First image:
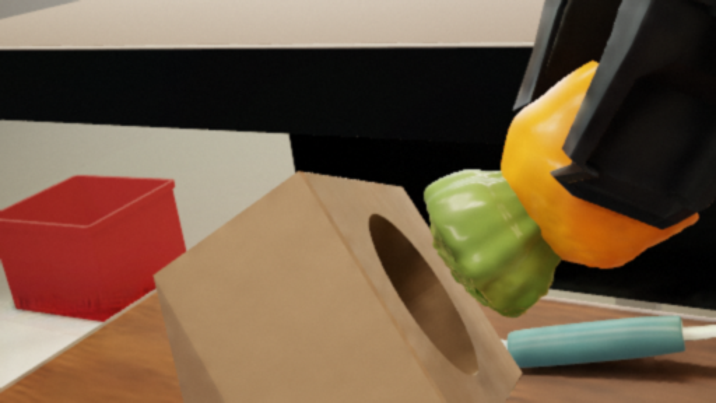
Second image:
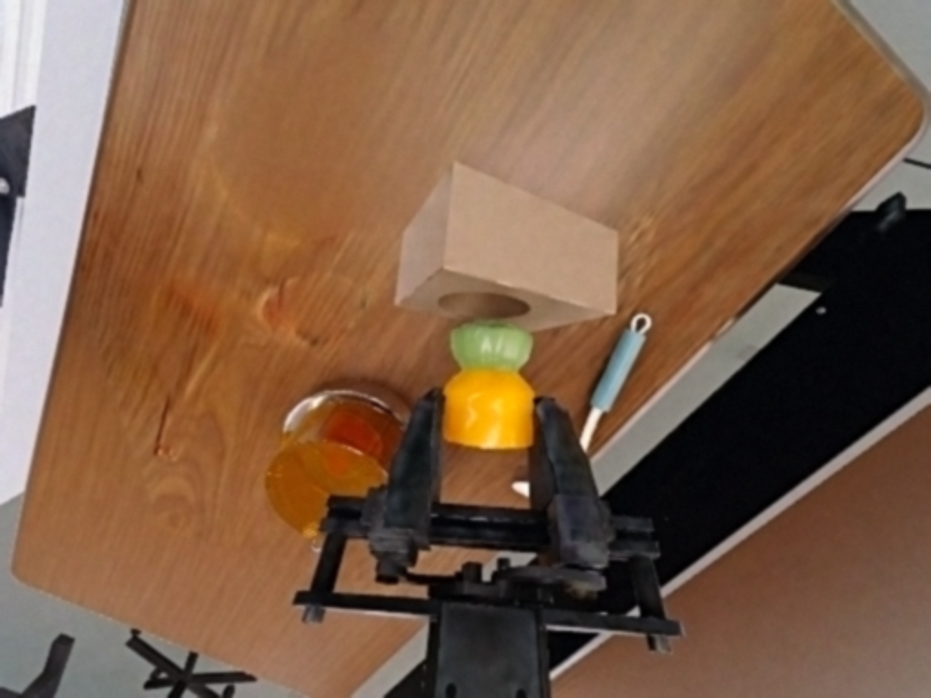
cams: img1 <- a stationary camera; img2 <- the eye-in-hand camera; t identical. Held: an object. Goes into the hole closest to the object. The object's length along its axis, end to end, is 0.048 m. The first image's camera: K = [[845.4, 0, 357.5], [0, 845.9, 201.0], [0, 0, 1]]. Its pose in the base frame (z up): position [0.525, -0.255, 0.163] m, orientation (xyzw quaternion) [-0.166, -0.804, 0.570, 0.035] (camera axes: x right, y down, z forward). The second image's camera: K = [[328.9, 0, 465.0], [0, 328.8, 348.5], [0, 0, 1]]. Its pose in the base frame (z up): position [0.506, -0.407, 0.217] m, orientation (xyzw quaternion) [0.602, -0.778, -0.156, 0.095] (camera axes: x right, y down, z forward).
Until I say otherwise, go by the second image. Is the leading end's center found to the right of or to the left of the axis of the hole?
right
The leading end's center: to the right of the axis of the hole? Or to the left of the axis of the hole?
right
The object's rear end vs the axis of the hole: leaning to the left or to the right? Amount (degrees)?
right, 1°
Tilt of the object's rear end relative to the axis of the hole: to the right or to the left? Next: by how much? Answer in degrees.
right, 1°
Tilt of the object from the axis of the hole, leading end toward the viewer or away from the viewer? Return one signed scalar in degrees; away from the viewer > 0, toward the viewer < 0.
-2
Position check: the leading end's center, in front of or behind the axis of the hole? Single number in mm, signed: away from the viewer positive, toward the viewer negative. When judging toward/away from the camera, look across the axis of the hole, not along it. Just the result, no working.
-0.3
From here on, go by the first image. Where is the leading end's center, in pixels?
(447, 264)
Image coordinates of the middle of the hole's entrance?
(424, 292)
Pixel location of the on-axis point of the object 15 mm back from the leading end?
(509, 226)
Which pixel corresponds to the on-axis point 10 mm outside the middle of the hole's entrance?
(465, 266)
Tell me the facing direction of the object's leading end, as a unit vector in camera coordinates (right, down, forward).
[-0.82, 0.53, 0.21]
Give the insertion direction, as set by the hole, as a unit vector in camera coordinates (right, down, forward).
[-0.80, 0.55, 0.23]
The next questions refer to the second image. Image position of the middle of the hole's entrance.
(483, 307)
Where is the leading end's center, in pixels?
(493, 322)
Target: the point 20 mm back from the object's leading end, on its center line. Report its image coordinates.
(490, 371)
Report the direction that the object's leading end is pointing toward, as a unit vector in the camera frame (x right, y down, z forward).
[0.08, -0.99, 0.11]
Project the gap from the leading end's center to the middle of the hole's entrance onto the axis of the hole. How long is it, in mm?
6.2 mm
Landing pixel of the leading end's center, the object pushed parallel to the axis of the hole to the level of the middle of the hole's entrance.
(494, 307)
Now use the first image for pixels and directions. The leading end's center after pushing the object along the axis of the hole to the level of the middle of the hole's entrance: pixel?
(422, 280)
